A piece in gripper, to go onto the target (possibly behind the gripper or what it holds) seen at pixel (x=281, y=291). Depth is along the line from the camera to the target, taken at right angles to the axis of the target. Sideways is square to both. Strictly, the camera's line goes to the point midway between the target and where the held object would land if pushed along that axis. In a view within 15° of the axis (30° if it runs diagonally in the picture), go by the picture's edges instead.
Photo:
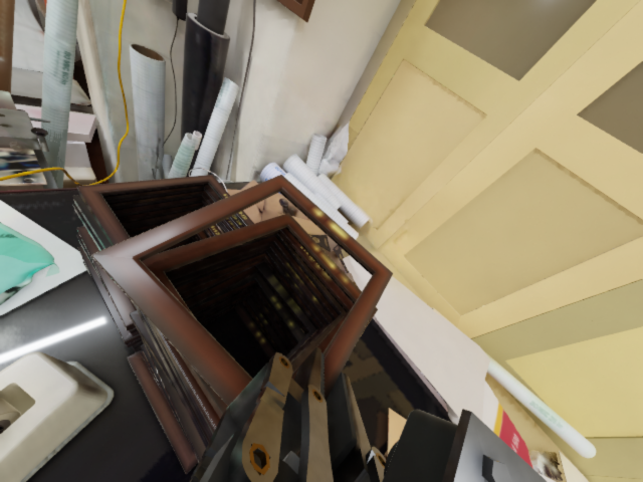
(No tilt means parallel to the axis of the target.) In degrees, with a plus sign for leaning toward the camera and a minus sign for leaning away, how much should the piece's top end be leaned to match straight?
-9°
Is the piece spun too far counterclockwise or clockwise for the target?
Counterclockwise
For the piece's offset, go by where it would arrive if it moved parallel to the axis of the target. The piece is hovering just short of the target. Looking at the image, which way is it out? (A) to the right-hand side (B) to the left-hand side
B
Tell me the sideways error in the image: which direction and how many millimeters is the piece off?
Left, 11.5 mm
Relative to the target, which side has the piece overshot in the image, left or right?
Left
